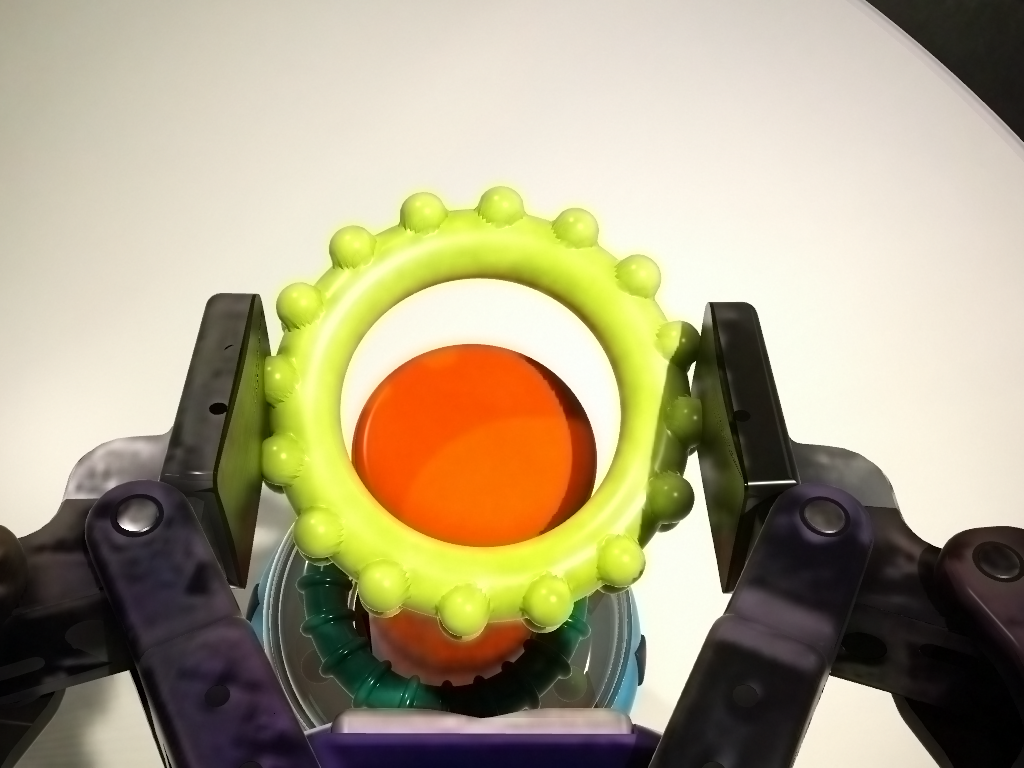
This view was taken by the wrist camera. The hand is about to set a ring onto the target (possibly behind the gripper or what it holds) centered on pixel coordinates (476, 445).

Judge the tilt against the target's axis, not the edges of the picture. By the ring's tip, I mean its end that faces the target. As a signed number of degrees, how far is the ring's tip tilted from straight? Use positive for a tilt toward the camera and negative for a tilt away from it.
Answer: -12°
